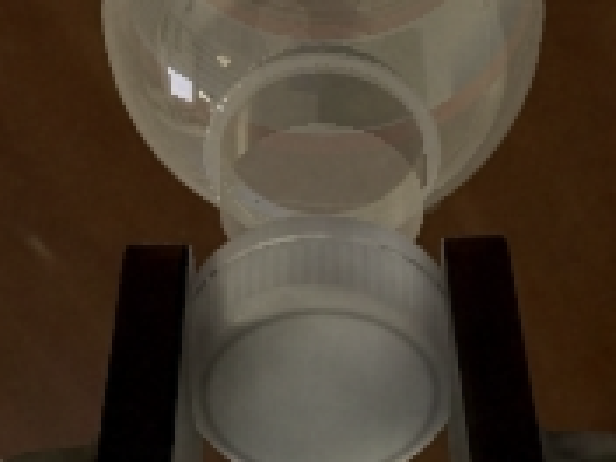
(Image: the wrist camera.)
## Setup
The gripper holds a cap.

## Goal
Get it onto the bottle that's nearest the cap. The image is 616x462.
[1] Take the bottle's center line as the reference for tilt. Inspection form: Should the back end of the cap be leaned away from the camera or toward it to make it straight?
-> The back end should be leaned 3° toward the camera.

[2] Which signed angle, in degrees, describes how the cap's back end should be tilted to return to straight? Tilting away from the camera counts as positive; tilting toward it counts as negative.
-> -3°

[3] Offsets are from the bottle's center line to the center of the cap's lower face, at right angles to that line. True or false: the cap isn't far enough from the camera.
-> True

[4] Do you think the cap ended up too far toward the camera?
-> Yes
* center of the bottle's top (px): (322, 208)
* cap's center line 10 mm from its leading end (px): (320, 384)
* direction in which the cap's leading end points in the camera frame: [-0.02, -0.60, 0.80]
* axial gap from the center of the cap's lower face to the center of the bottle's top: 24.9 mm
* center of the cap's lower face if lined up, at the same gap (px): (320, 346)
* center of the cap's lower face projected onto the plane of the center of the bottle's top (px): (321, 180)
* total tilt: 3°
